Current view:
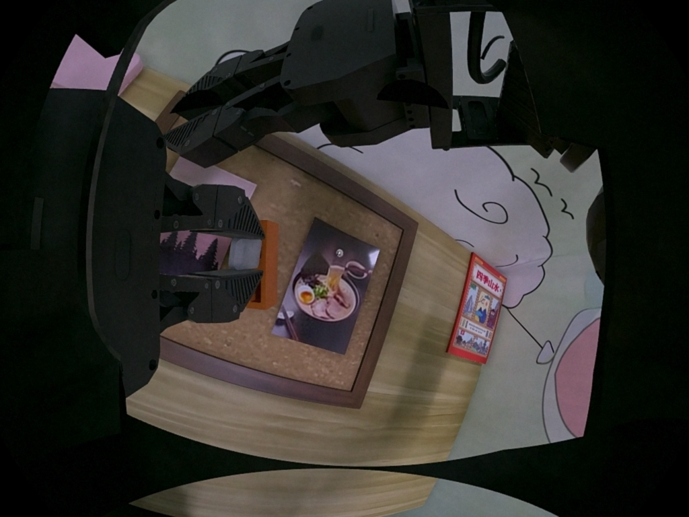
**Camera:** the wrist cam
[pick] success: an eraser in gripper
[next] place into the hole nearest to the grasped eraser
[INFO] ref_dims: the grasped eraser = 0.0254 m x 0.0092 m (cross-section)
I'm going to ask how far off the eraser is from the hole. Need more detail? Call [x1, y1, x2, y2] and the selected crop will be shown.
[190, 210, 290, 310]
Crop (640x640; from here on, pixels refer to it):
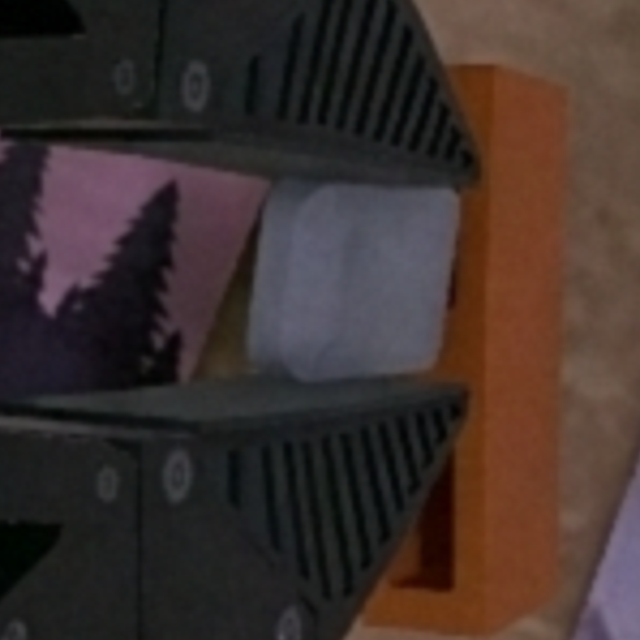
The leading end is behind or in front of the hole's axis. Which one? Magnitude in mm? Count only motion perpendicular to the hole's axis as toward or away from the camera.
0.4 mm in front
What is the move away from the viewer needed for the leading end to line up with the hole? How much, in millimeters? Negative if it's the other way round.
+0.4
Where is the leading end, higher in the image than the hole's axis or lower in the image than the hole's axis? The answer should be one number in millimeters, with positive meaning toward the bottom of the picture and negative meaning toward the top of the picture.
+8.8
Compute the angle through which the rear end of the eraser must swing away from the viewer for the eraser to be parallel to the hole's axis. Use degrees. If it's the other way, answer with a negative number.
+1
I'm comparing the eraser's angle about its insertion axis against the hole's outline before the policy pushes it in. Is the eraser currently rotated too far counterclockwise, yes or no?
No.
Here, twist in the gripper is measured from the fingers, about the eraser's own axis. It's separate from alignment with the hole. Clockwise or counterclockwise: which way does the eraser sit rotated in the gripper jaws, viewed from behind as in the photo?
Clockwise
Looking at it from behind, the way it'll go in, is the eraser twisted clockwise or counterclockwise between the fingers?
clockwise
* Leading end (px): (422, 274)
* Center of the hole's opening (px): (422, 211)
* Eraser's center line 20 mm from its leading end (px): (363, 277)
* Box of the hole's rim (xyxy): [384, 114, 462, 310]
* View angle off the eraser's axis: 23°
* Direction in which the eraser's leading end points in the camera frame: [0.06, -0.03, 1.00]
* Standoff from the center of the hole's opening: 0.2 mm
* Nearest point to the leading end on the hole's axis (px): (421, 211)
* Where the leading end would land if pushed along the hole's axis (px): (422, 274)
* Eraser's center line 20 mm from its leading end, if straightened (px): (361, 275)
